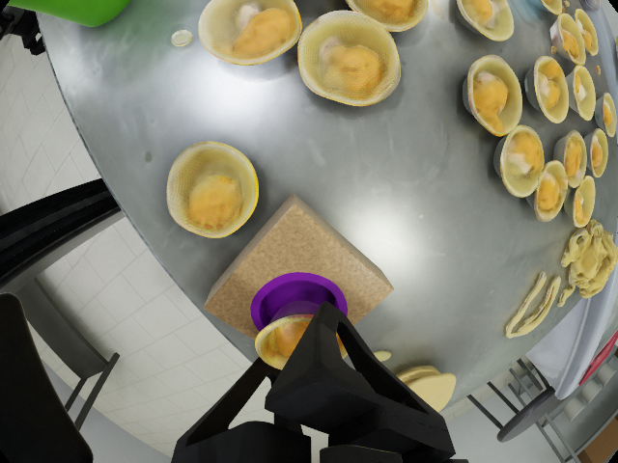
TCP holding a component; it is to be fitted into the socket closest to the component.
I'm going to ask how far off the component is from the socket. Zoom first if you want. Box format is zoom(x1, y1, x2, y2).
zoom(240, 220, 400, 380)
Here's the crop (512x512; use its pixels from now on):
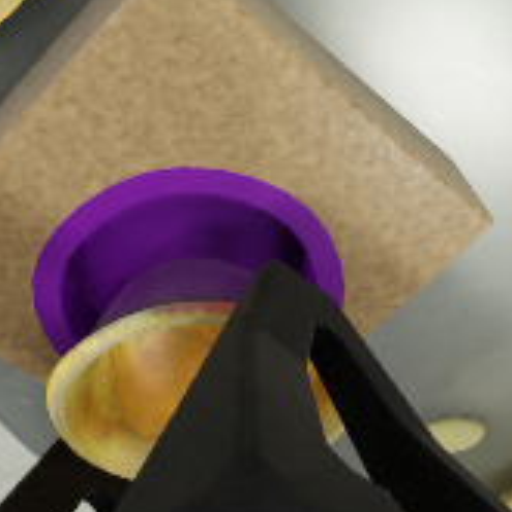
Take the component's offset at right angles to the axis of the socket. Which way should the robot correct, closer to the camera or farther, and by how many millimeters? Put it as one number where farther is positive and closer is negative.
-1.2 mm
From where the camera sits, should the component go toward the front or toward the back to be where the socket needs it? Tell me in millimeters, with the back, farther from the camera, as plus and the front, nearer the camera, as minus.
-1.2 mm
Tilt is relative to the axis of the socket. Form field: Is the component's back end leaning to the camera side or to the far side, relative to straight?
The back end leans 5.4° to the far side.
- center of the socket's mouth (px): [190, 302]
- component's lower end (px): [195, 316]
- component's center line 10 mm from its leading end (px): [198, 354]
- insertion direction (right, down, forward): [-0.08, -0.34, 0.94]
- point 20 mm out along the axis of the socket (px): [196, 373]
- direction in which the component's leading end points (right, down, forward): [-0.09, -0.43, 0.90]
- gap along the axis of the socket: 2.8 mm
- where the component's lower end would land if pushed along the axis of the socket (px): [194, 307]
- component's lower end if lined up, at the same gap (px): [191, 311]
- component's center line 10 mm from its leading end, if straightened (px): [198, 351]
